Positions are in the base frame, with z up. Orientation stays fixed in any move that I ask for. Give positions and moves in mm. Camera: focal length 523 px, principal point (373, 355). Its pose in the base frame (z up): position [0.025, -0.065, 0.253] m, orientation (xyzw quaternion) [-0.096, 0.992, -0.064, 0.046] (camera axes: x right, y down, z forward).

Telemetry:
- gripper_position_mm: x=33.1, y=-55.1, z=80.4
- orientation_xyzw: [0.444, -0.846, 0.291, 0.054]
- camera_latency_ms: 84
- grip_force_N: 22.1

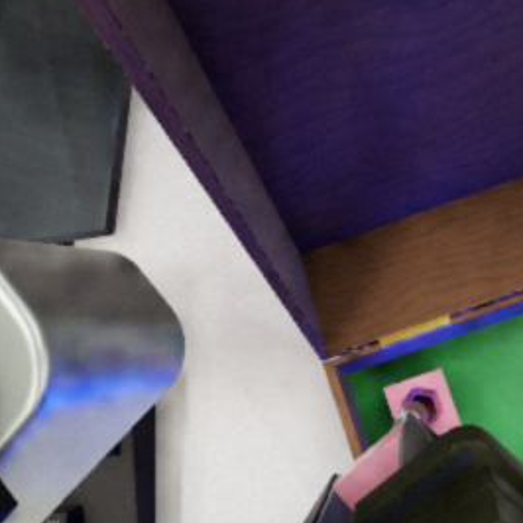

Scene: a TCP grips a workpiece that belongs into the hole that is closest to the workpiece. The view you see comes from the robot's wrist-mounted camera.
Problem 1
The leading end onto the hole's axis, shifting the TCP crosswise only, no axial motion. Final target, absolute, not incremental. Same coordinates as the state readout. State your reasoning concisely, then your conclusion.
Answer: Now at x=33.1, y=-55.1, z=80.4
Move by x=-2.7, y=-3.4, z=0.0
x: 33.1 - 2.7 = 30.4
y: -55.1 - 3.4 = -58.5
z: 80.4 + 0.0 = 80.4
Answer: x=30.4, y=-58.5, z=80.4
